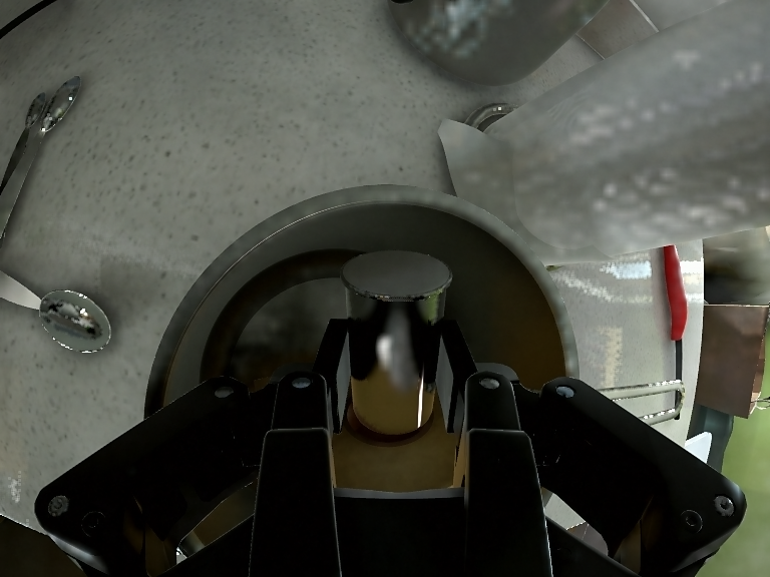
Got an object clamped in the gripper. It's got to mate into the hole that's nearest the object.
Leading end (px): [392, 406]
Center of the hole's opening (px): [387, 412]
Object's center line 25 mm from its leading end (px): [394, 358]
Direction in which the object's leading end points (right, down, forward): [0.00, 0.89, 0.46]
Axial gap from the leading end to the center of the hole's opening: 3.5 mm
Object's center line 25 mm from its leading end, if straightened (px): [393, 355]
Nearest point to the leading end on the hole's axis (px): [387, 406]
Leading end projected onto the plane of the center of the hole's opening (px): [392, 412]
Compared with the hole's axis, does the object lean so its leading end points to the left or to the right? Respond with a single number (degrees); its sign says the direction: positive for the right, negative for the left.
0
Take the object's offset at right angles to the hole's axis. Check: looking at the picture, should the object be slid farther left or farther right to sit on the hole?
Farther left
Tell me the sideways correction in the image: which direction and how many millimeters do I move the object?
Left, 2.1 mm
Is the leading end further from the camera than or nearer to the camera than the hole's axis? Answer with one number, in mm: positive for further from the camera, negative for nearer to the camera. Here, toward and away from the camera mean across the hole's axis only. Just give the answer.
0.5
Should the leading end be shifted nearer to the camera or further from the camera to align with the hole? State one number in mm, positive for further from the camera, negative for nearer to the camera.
-0.5
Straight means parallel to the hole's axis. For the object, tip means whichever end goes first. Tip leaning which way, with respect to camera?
Away from the camera.
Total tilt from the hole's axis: 4 degrees
